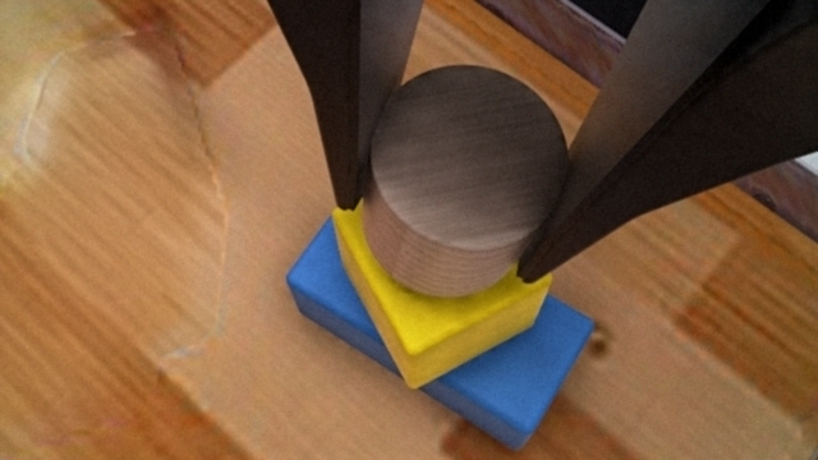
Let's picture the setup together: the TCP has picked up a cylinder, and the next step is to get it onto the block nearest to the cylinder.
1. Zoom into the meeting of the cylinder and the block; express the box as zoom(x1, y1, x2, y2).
zoom(240, 50, 650, 460)
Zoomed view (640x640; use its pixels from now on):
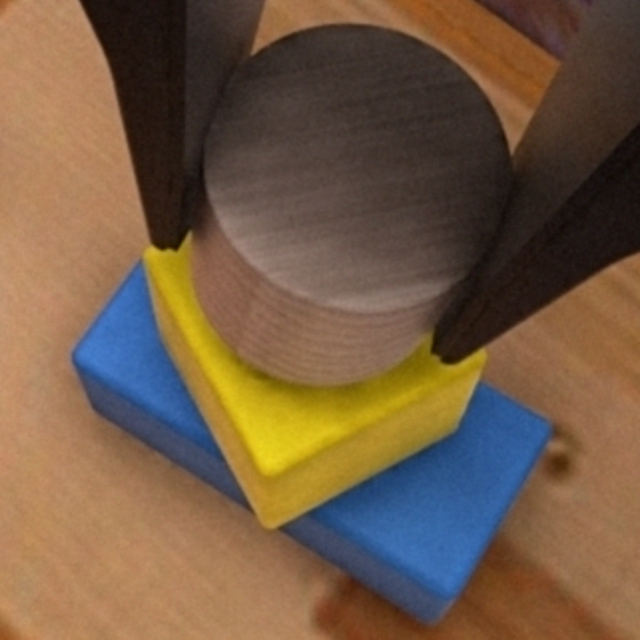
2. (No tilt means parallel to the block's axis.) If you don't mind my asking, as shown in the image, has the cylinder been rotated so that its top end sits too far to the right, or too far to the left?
Its top end sits 6° too far to the right.
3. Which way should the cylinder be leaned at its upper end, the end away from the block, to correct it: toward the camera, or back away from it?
Back away from it
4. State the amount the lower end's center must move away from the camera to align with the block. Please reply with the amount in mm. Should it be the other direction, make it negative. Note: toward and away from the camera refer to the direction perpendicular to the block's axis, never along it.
-2.8
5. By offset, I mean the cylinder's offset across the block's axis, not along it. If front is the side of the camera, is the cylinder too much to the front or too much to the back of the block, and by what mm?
Too much to the back, 2.8 mm.
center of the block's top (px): (312, 301)
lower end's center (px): (319, 260)
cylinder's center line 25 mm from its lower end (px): (352, 177)
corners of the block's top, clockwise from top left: (137, 248), (355, 141), (494, 357), (264, 479)
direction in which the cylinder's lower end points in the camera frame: [-0.10, 0.32, 0.94]
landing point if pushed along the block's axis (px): (317, 281)
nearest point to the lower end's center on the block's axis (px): (313, 281)
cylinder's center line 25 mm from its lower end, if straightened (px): (326, 162)
